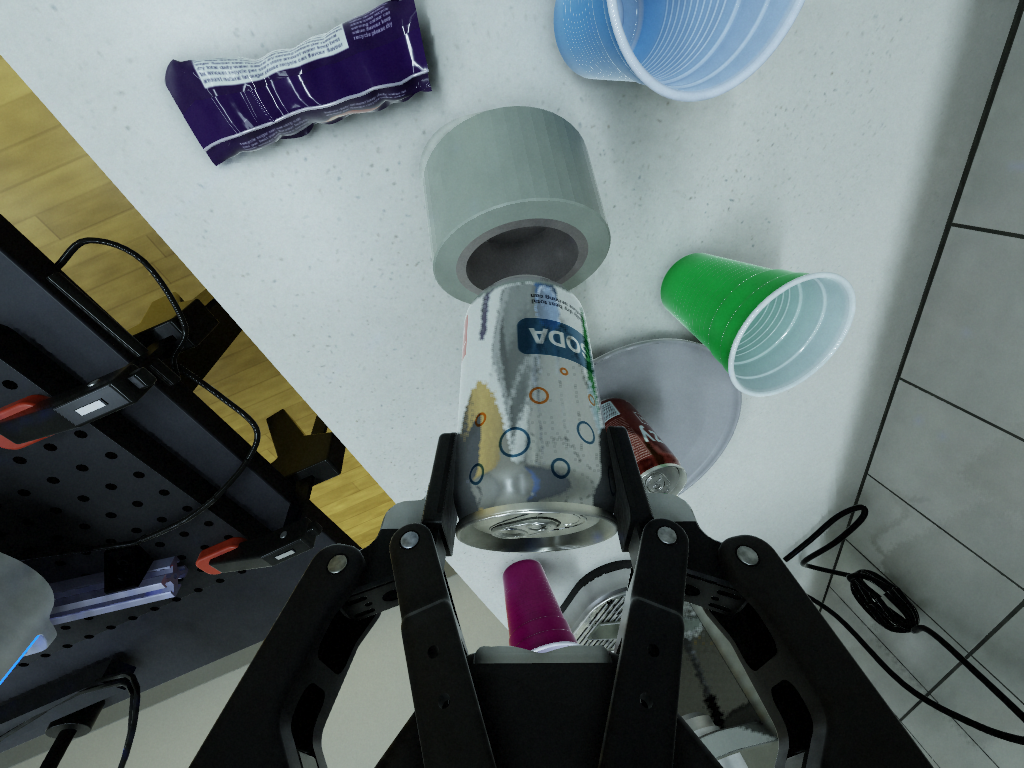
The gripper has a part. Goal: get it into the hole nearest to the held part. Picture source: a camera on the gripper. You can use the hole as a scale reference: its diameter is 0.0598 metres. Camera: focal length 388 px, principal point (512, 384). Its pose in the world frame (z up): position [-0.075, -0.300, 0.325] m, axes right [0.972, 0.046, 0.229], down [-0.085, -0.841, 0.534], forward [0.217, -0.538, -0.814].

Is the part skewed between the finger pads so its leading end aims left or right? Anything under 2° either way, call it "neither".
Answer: neither

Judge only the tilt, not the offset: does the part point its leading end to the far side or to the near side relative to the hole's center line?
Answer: Far side

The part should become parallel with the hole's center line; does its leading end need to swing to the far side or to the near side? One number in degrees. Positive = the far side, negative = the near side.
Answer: -19

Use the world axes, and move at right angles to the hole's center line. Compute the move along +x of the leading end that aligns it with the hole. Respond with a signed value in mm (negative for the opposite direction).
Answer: 5.9

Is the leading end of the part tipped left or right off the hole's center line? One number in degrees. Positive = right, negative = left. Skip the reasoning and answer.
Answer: 5

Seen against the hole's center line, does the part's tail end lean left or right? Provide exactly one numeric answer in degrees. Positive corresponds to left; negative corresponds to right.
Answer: 5

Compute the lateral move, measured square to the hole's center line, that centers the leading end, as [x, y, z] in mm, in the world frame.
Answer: [5.9, -4.9, -4.1]

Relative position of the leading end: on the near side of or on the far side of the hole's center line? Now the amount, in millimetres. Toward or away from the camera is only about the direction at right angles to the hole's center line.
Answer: 7.9 mm to the near side

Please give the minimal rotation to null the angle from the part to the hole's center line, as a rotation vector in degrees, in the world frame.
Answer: [16, 8, 7]

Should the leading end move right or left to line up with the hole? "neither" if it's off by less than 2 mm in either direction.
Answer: Right

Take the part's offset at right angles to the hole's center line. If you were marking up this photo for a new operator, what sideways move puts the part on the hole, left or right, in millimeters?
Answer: Right, 3.7 mm
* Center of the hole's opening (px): (522, 265)
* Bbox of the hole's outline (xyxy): [465, 226, 578, 294]
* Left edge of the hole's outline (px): (467, 276)
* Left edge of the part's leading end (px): (477, 317)
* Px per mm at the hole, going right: 1.9
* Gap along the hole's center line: 30.3 mm
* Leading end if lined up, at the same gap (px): (532, 316)
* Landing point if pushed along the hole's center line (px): (513, 258)
